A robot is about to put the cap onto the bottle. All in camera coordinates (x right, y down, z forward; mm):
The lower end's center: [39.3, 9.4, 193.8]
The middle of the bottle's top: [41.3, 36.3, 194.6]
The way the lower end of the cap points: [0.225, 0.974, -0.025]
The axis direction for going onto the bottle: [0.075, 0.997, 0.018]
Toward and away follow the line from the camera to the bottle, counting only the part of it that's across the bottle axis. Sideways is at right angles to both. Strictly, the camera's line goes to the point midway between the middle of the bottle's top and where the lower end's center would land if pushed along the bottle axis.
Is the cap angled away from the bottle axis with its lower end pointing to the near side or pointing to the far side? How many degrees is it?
near side, 1 deg
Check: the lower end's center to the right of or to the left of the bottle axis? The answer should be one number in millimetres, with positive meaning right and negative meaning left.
0.0
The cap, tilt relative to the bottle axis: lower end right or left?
right
